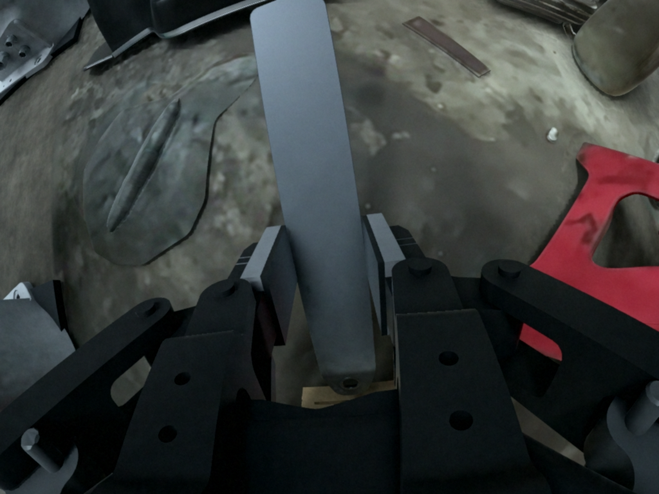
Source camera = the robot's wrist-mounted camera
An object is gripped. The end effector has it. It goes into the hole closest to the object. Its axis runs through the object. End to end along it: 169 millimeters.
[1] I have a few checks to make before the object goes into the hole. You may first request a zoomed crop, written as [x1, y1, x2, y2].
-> [260, 250, 430, 420]
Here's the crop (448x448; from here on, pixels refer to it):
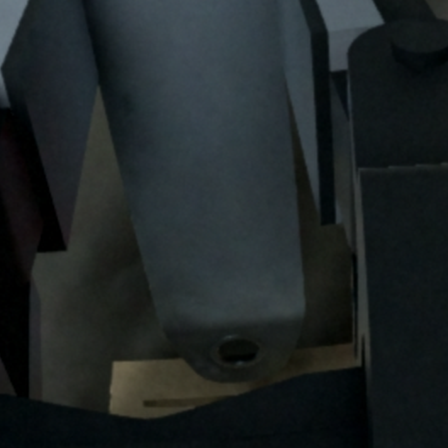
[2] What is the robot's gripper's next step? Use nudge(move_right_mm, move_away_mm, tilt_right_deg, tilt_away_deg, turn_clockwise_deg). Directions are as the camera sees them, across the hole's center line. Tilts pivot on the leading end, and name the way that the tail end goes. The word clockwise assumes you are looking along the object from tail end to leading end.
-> nudge(-8.7, -3.4, 3, 0, 0)
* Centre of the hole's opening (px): (200, 401)
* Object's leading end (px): (243, 380)
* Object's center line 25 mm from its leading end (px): (230, 304)
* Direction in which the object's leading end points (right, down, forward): [0.14, 0.87, 0.48]
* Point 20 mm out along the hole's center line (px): (192, 342)
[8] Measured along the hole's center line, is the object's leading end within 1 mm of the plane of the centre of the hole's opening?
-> Yes
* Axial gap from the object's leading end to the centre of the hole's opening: 0.8 mm
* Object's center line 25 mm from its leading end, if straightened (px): (237, 302)
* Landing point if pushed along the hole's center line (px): (243, 382)
